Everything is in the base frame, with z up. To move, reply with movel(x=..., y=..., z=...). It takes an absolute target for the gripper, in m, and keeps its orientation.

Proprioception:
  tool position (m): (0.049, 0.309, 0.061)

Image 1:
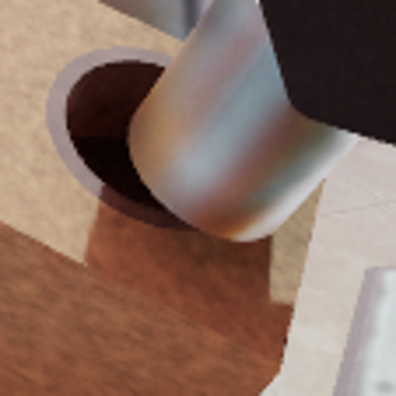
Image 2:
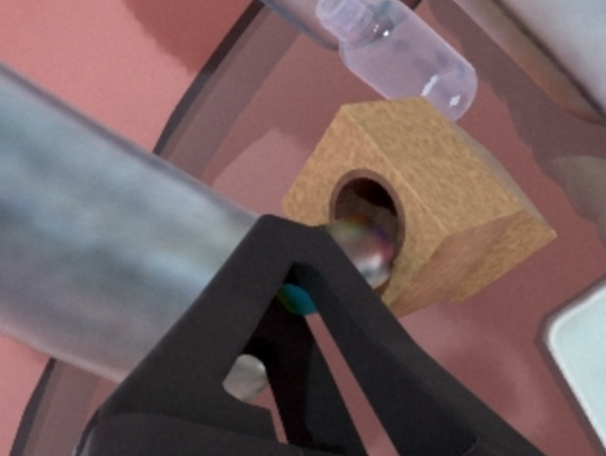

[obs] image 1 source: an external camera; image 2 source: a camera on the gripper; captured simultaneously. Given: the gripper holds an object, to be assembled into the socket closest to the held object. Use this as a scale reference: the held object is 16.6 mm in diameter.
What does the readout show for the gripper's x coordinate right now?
0.049
